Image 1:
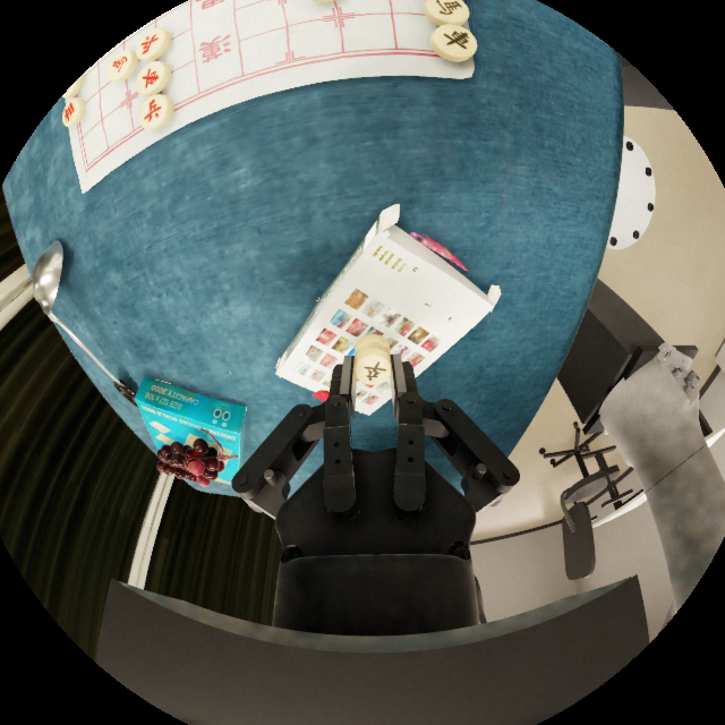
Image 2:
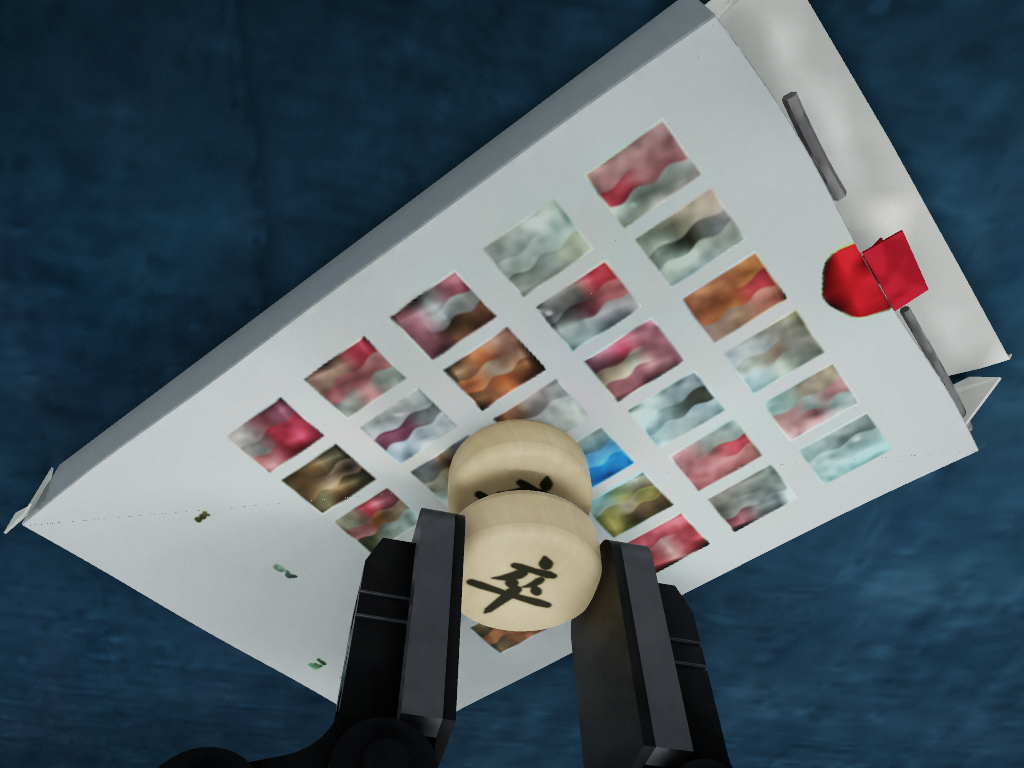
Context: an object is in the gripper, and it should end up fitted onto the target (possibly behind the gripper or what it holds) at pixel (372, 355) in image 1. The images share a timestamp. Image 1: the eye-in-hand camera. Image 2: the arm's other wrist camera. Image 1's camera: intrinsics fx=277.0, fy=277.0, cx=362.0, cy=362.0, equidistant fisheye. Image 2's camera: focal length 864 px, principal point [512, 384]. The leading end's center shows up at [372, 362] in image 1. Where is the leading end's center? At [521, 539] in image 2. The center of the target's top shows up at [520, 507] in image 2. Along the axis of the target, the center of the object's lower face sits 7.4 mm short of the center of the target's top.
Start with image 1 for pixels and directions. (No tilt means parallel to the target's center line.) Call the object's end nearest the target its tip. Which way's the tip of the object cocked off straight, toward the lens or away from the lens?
Away
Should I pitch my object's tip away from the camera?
No.
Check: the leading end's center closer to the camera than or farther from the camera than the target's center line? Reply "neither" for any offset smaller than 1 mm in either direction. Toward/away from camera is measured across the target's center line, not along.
neither
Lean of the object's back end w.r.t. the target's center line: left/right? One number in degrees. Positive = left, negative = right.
0
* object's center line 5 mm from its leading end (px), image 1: [372, 366]
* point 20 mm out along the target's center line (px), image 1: [373, 375]
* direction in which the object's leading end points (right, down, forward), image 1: [0.02, -0.60, 0.80]
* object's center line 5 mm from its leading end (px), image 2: [522, 562]
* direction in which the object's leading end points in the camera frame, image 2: [-0.01, -0.62, 0.78]
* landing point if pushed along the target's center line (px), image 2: [519, 509]
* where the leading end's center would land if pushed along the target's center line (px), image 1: [372, 355]
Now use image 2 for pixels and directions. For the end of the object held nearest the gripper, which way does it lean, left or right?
left
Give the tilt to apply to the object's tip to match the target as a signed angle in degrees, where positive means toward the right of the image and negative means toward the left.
-2°
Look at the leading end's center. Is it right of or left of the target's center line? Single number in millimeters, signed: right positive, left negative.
-0.1
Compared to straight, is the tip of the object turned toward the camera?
Yes
